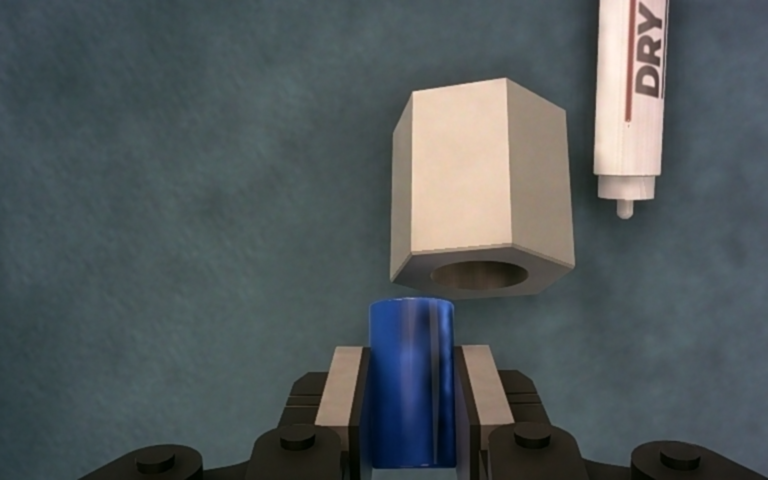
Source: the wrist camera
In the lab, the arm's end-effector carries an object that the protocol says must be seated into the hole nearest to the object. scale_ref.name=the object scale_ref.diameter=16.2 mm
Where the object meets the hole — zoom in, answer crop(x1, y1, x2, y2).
crop(280, 90, 670, 480)
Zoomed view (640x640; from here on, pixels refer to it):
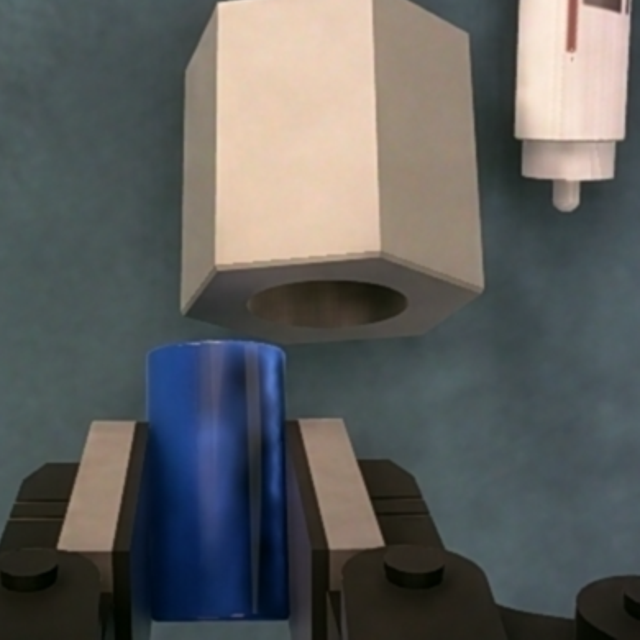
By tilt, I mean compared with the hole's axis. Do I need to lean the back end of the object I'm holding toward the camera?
Yes.
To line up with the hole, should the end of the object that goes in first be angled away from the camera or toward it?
away
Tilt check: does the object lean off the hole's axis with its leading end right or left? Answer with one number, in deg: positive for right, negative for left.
-1
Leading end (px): (215, 353)
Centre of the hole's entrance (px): (327, 305)
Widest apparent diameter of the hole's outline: 162 px
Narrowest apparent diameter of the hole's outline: 48 px
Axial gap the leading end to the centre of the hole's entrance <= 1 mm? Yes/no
No
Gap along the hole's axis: 6 mm
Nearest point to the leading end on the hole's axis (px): (328, 354)
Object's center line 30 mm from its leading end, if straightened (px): (212, 618)
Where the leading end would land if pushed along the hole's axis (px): (215, 304)
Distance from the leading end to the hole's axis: 13 mm
